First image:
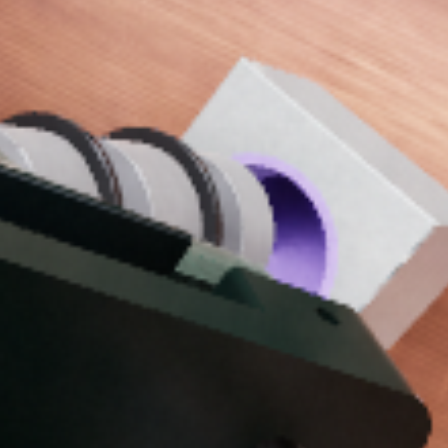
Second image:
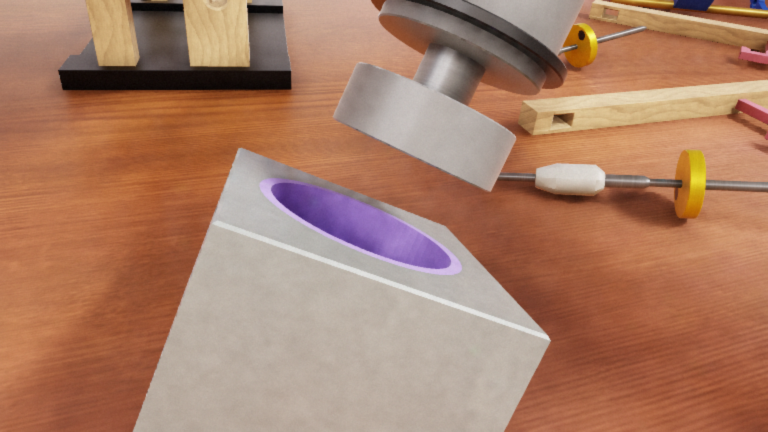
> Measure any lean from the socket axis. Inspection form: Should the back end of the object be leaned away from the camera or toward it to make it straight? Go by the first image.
The back end should be leaned 4° toward the camera.
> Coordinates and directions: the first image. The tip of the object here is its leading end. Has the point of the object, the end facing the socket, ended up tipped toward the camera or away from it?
Toward the camera
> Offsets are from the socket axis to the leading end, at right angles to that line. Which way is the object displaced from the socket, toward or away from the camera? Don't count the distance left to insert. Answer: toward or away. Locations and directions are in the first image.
away
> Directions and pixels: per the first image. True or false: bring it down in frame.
True
